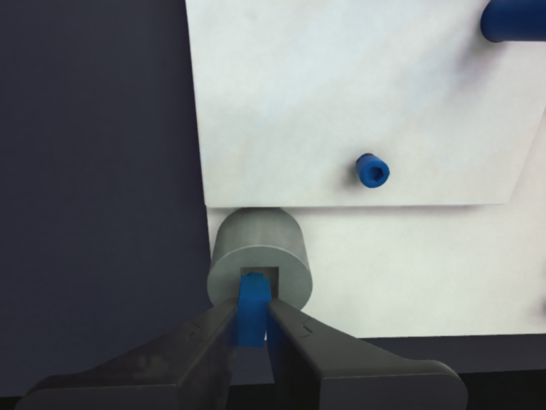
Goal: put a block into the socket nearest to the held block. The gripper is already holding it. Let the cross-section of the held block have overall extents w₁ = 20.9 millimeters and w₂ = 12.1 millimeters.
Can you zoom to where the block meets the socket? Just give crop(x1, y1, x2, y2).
crop(200, 240, 330, 370)
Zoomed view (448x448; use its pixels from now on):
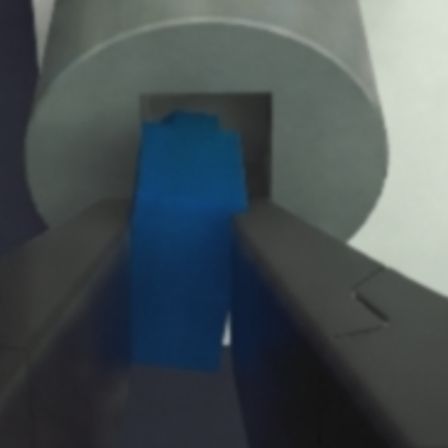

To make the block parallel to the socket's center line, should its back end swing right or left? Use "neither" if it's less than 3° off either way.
neither

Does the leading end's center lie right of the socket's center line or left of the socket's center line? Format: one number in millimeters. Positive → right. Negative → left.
-3.7

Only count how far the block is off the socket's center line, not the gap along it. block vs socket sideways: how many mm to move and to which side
3.7 mm, right

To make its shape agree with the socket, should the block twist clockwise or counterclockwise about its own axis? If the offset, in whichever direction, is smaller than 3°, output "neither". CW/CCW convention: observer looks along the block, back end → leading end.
counterclockwise

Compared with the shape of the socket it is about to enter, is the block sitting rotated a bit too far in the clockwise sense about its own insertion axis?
Yes

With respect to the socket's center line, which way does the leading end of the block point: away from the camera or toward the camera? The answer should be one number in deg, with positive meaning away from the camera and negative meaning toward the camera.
15

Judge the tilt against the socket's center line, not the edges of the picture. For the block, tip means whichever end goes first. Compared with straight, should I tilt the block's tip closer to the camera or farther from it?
Closer to the camera.

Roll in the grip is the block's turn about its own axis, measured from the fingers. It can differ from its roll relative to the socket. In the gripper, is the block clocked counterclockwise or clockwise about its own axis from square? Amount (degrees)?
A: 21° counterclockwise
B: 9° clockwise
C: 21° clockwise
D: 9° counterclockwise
B

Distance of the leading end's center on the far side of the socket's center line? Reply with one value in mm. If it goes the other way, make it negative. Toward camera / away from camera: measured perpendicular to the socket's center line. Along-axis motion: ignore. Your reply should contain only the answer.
-2.5

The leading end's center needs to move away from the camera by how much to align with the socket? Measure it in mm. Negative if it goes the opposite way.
2.5

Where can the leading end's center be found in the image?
(179, 169)

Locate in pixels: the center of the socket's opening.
(207, 169)

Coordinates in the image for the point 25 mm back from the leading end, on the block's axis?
(179, 278)

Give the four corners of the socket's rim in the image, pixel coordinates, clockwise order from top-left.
(138, 94), (273, 91), (270, 238), (146, 241)

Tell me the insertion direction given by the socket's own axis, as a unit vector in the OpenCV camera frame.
[-0.04, -0.47, 0.88]

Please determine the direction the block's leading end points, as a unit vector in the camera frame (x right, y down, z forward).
[-0.06, -0.23, 0.97]

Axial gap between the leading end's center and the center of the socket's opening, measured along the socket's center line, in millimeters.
2.7 mm

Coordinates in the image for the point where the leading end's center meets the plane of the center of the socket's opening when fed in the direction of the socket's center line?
(180, 155)

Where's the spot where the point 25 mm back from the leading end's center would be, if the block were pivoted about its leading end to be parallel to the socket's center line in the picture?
(175, 325)
